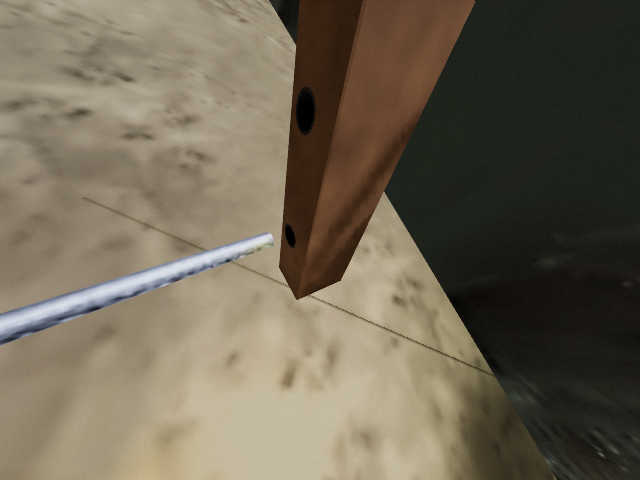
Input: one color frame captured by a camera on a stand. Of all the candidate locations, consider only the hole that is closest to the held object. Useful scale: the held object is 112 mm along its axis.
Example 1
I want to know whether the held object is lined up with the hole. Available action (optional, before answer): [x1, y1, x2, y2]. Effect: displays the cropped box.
[170, 130, 330, 290]
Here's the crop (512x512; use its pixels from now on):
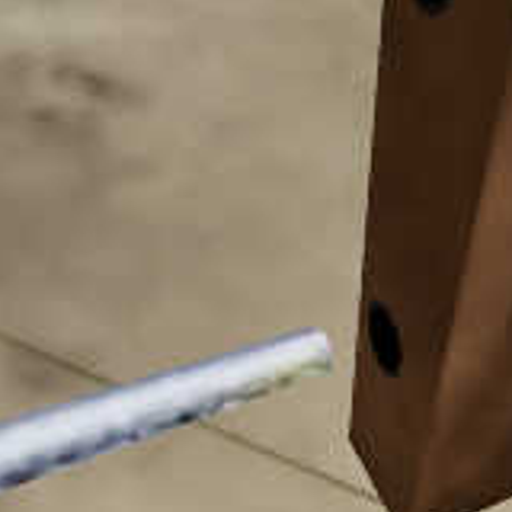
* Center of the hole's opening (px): (383, 339)
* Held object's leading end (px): (322, 349)
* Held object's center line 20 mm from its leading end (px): (152, 406)
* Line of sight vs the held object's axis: 66 deg
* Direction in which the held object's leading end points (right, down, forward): [0.73, -0.30, 0.61]
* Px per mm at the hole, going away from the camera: 2.7
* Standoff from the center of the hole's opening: 8.8 mm
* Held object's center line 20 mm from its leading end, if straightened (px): (145, 392)
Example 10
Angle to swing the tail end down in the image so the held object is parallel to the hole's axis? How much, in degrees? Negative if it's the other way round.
-5
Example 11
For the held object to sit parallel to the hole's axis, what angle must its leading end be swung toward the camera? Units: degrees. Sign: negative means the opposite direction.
9
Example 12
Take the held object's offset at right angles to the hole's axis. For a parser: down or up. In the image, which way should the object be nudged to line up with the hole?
down
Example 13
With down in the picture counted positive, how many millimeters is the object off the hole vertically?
-0.7 mm
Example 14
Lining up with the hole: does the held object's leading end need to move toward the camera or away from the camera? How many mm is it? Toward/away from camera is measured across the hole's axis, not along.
1.4 mm away
